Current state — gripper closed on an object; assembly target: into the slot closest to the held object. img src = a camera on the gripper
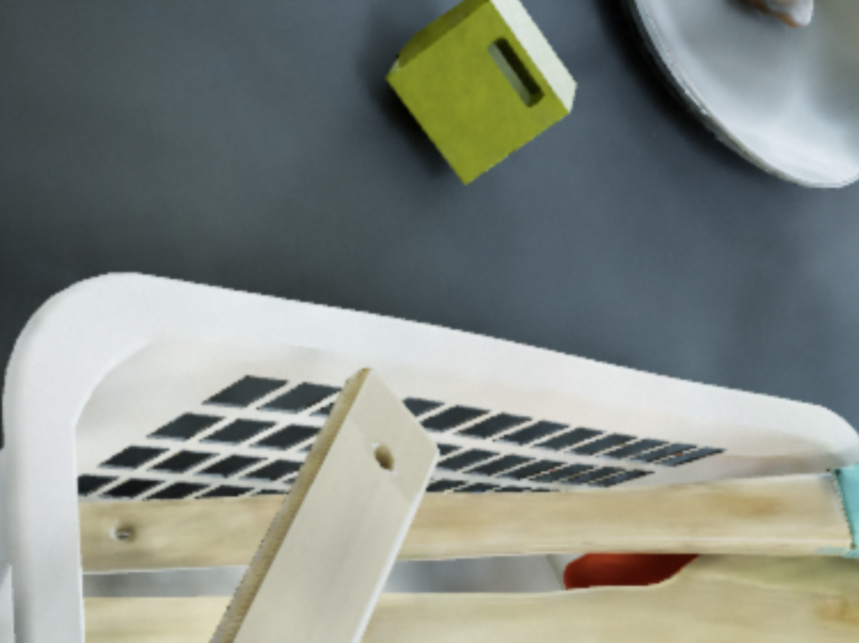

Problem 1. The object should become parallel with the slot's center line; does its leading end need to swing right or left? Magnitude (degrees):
Left, 5 degrees

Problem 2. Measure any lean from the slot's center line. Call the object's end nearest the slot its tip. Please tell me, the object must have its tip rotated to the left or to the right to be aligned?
To the left.

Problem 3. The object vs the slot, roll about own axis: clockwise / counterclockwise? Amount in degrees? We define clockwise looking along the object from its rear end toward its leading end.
Counterclockwise, 1 degree

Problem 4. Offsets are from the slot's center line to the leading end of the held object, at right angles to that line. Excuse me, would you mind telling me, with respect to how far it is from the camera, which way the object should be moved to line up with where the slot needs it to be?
Nearer the camera

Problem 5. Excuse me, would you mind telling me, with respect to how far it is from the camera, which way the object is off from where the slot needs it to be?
Too far from the camera
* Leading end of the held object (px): [396, 412]
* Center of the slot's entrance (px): [515, 72]
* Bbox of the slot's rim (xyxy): [484, 34, 546, 109]
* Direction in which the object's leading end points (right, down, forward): [0.33, -0.55, 0.77]
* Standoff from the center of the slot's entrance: 221.3 mm
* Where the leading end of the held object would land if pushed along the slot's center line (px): [511, 79]
